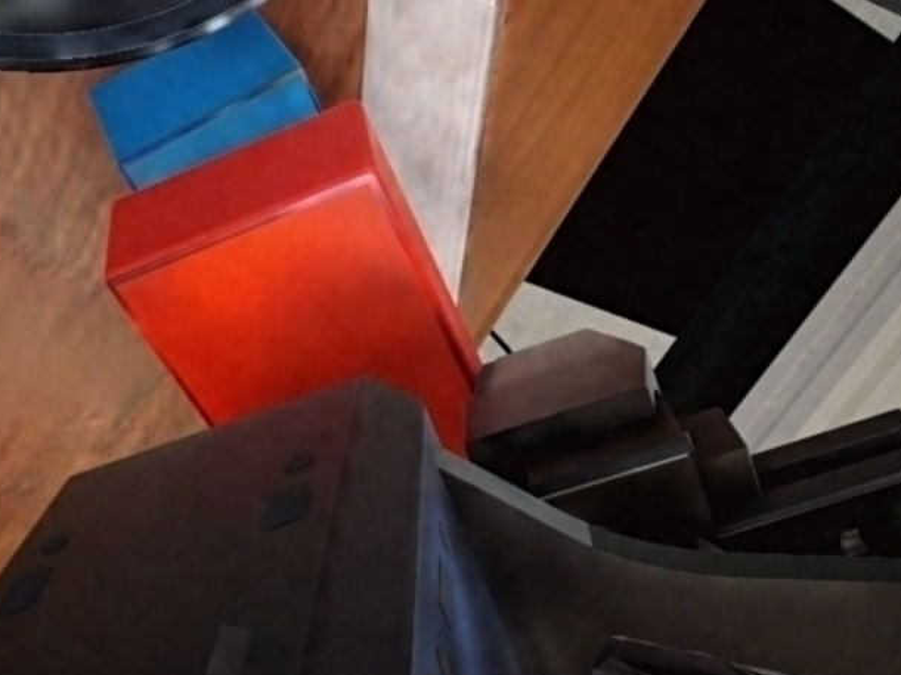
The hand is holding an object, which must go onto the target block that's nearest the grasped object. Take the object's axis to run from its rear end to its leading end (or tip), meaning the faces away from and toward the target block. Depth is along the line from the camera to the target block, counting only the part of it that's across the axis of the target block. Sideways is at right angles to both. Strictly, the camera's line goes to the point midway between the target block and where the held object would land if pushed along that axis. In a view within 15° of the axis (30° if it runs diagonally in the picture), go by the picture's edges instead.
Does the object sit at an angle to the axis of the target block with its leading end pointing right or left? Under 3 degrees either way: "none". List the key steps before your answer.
Leading end at (386, 419)
10 mm back along its center line: (397, 477)
If it were straight, that would be at (416, 469)
The difference has a component of 20.5 px left
At about 8.34 px/mm, that's 20.5 / 8.34 = 2.5 mm
Its rear end leans asin(2.5 / 10) = 14° that way, so its leading end points right
=> right
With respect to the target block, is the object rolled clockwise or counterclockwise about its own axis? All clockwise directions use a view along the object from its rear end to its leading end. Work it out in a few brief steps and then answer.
Across its leading end, its midline runs from (284, 457) to (491, 380)
Matched to the target block, that would run from (283, 455) to (492, 382)
So it's rolled about 2° counterclockwise
=> counterclockwise
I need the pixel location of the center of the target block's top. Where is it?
(292, 272)
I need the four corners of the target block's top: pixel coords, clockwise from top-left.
(113, 164), (304, 63), (435, 357), (283, 441)
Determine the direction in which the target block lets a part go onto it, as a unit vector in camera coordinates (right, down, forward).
[-0.35, -0.54, 0.77]
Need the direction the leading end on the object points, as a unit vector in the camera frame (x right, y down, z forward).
[-0.12, -0.63, 0.77]
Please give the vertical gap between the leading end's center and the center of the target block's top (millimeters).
38.3 mm
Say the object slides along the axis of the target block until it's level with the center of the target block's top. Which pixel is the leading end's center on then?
(296, 268)
